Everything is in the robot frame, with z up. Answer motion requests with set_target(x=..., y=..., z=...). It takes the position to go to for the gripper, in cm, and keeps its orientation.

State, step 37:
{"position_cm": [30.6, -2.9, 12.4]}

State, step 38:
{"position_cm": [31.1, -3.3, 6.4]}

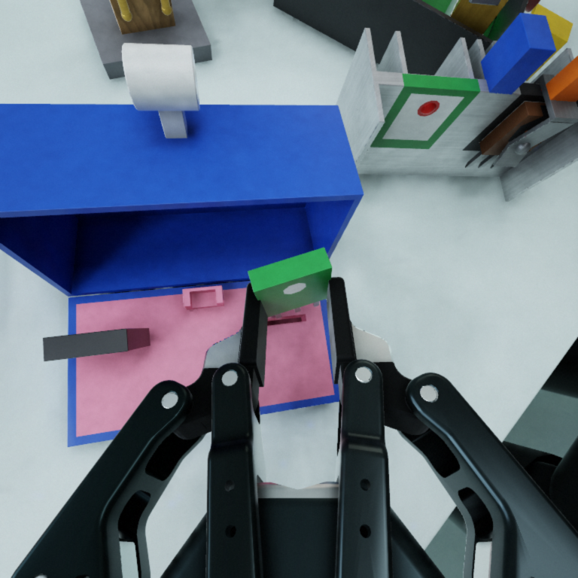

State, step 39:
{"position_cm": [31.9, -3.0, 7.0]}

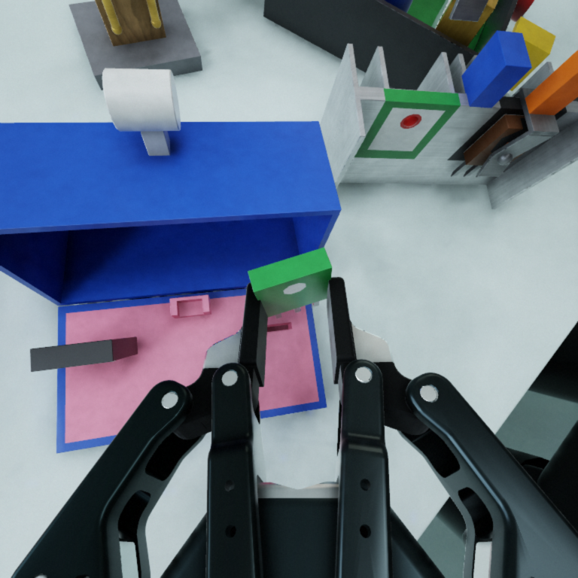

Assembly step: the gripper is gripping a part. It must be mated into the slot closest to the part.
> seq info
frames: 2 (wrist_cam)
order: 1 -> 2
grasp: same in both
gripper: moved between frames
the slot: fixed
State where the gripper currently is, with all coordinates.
[31.9, -3.0, 7.0]
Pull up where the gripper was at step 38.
[31.1, -3.3, 6.4]
